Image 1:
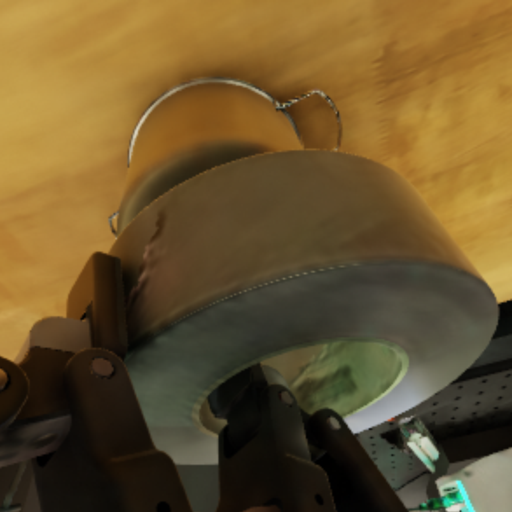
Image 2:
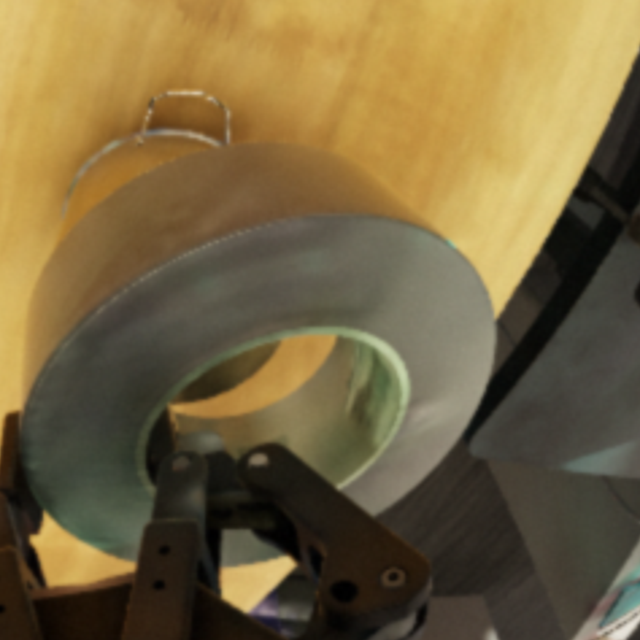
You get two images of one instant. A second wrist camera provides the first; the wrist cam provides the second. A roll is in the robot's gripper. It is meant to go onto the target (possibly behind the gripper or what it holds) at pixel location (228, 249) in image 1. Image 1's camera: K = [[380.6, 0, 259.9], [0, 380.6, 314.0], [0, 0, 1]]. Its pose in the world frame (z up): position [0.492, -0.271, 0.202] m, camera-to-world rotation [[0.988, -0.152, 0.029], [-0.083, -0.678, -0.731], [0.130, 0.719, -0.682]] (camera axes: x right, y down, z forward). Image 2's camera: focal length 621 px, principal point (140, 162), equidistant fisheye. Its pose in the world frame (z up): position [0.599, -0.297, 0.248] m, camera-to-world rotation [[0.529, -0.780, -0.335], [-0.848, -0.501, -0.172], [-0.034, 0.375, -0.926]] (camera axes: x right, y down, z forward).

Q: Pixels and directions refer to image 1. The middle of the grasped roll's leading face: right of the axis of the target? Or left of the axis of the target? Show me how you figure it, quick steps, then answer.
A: Leading end at (272, 300), target at (228, 249)
Gap along the axis ≈ 16.2 mm
Pushed straight on, it lands at (266, 276)
Its miss has a component of 33.5 px right
Scale that way ≈ 2.24 px/mm
Offset = 33.5 / 2.24 = 15.0 mm
Answer: Right

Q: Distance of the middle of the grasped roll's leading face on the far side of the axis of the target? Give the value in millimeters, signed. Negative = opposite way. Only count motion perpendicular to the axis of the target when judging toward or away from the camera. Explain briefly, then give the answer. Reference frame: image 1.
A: Image 1: leading end at (272, 300), target at (228, 249)
Image 2: leading end at (237, 338), target at (166, 318)
Let g be the gap along the axis, d the offset away from image 1's camera, and s the offset to the right in image 1
s ≈ 14.9 mm
In image 1 it looks 23.7 mm out along the axis: 0.6 g + 0.8 d - 0.06 s = 23.7
In image 2 it looks 23.8 mm across the axis (right is positive): 0.85 d + 0.53 s = 23.8
Solving: g = 16.0 mm, d = 18.7 mm
Answer: +18.7

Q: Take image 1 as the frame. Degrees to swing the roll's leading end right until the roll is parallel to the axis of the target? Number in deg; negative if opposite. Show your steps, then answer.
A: Leading end at (272, 300)
30 mm back along its center line: (290, 359)
If it were straight, that would be at (283, 355)
The difference has a component of 5.7 px right
At about 2.59 px/mm, that's 5.7 / 2.59 = 2.2 mm
Its back end leans asin(2.2 / 30) = 4° that way, so its leading end points left
Answer: +4

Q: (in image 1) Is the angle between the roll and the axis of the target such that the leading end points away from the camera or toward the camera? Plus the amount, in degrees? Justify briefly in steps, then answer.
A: Leading end at (272, 300)
30 mm back along its center line: (290, 359)
If it were straight, that would be at (283, 355)
The difference has a component of 6.4 px away from the camera
At about 1.54 px/mm, that's 6.4 / 1.54 = 4.2 mm
Its back end leans asin(4.2 / 30) = 8° that way, so its leading end points toward the camera
Answer: Toward, 8°
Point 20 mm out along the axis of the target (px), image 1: (231, 280)
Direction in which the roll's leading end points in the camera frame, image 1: [-0.22, -0.79, 0.57]
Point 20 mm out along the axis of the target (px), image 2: (166, 353)
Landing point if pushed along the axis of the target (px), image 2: (233, 310)
